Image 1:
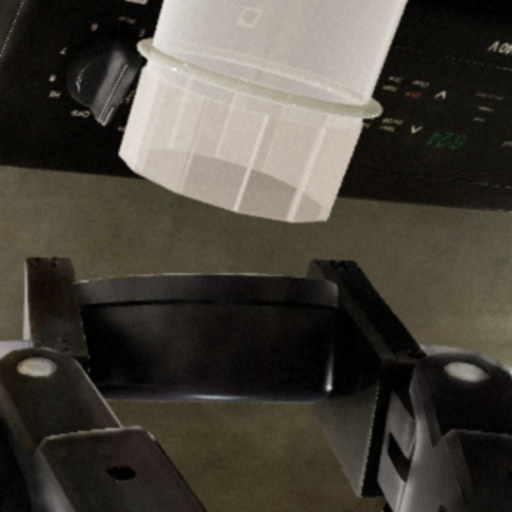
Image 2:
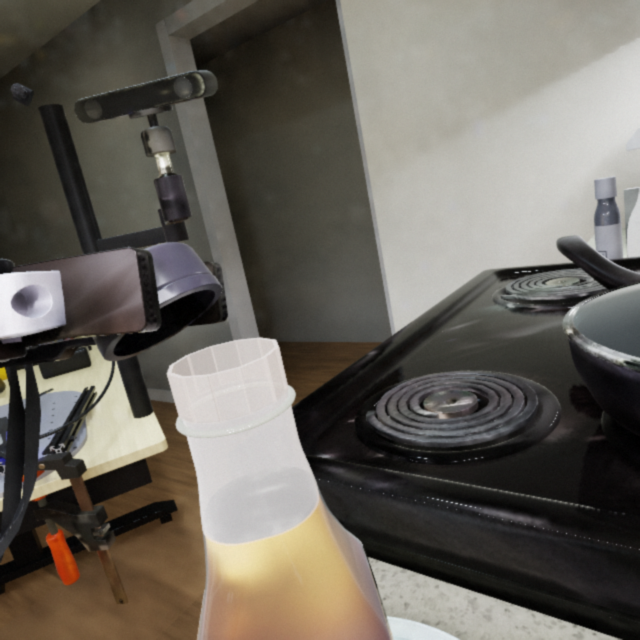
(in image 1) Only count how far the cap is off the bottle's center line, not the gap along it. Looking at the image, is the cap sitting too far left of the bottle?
No

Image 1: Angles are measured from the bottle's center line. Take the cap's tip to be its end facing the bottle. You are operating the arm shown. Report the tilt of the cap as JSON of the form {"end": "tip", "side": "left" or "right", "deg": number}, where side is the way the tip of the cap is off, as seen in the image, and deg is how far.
{"end": "tip", "side": "left", "deg": 18}

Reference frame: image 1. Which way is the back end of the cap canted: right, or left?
It's canted right.

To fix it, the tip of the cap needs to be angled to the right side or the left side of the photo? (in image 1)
It needs to be angled to the right side.

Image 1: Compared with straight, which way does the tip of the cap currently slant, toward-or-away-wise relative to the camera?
Away from the camera

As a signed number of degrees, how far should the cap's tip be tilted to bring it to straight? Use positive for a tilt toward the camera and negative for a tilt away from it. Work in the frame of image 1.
+24°

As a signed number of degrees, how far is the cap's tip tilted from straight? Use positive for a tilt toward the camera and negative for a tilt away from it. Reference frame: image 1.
-24°

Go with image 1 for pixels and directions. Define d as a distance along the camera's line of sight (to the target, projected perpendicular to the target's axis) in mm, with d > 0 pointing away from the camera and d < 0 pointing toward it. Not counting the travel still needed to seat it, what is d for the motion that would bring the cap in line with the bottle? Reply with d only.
15

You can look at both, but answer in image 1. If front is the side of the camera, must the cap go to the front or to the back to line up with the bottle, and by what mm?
To the back, 15 mm.

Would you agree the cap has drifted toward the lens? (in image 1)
Yes
